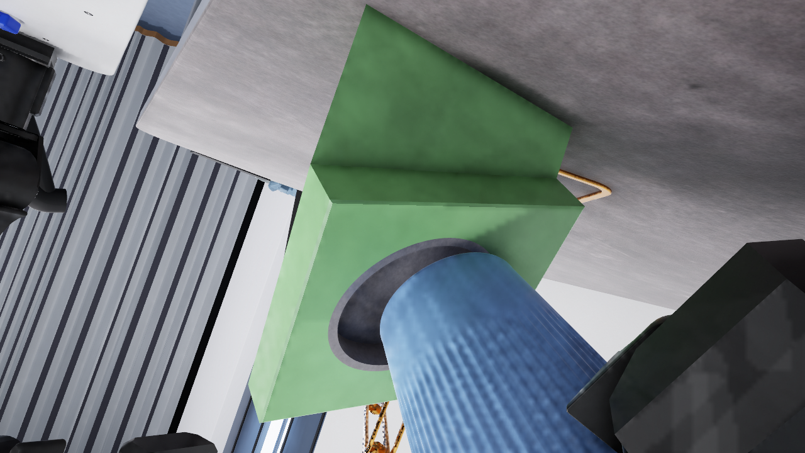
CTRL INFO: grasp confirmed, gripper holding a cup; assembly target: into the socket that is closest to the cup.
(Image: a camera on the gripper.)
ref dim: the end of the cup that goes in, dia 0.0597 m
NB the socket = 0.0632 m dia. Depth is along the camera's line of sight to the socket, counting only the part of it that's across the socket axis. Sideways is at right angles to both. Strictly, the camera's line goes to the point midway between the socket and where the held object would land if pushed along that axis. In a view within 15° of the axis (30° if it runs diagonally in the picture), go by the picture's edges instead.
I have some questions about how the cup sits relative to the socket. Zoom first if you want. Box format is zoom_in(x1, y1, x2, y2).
zoom_in(300, 143, 610, 453)
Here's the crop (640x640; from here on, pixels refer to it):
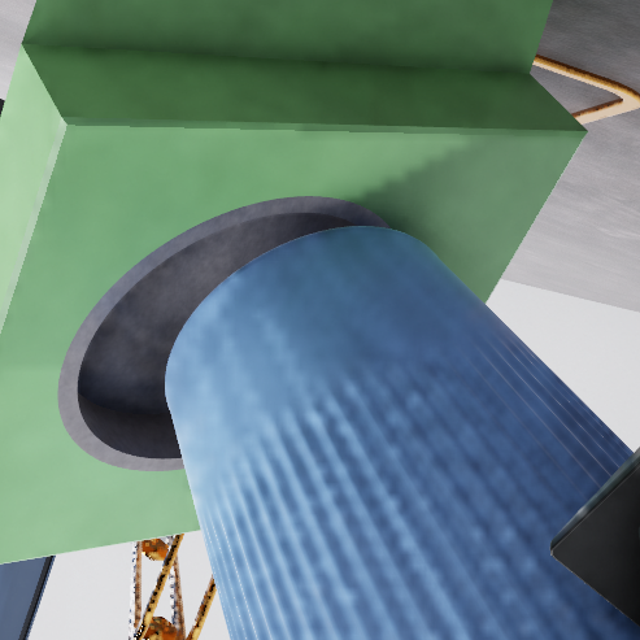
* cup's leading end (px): x=306, y=337
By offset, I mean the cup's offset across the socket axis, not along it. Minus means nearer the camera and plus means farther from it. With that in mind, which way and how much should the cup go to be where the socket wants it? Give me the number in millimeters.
-6.1 mm
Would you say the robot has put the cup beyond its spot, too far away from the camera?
Yes
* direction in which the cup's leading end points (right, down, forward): [-0.35, -0.61, 0.71]
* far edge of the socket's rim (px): x=288, y=419
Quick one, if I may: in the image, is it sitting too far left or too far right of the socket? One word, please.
right
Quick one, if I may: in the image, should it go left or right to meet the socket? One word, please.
left
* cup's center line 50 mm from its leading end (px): x=433, y=559
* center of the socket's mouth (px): x=239, y=343
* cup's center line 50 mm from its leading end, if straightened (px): x=447, y=557
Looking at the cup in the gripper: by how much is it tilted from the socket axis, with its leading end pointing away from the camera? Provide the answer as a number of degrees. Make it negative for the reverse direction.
+2.4
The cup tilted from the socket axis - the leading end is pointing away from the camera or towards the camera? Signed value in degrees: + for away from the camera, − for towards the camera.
+2.4
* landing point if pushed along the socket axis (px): x=299, y=328
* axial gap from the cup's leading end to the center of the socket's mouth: 2.6 mm
